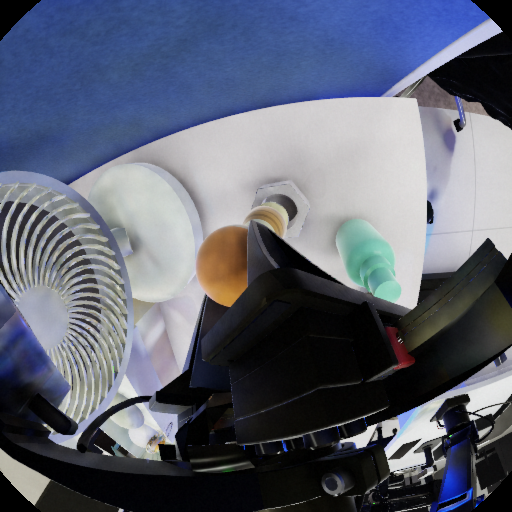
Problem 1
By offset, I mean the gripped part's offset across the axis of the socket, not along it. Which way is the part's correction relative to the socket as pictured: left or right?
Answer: Right

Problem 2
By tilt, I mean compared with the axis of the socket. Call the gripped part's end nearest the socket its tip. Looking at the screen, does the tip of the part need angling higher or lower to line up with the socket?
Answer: Lower

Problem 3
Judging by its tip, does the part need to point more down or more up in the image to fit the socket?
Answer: down

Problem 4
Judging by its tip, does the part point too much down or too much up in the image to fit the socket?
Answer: up

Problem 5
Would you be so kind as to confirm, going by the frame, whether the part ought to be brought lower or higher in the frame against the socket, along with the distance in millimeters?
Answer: Higher, 2.5 mm

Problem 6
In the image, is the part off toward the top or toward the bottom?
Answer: Bottom

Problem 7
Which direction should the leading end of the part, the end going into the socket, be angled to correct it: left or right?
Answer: left
